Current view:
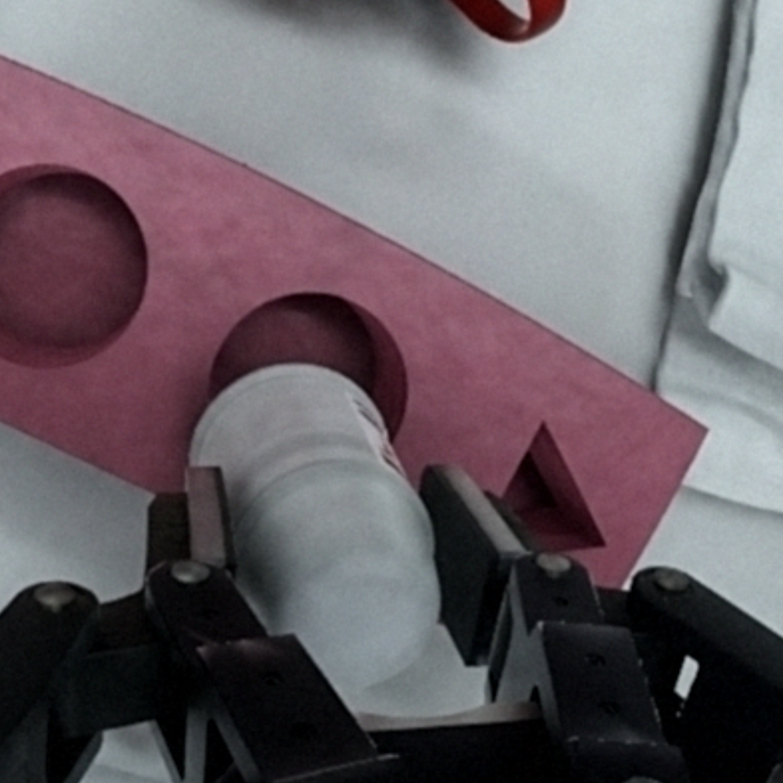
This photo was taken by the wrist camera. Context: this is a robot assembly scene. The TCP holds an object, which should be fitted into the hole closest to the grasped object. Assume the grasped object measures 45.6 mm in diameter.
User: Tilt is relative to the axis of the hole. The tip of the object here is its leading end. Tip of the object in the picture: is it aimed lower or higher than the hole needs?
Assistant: higher

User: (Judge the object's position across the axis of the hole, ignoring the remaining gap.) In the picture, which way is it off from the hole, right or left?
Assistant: left

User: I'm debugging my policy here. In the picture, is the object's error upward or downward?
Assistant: Downward

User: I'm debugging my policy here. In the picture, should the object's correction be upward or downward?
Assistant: Upward

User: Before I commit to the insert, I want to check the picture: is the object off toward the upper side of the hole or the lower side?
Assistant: It's off toward the lower side in the picture.

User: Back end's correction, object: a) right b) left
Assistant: b
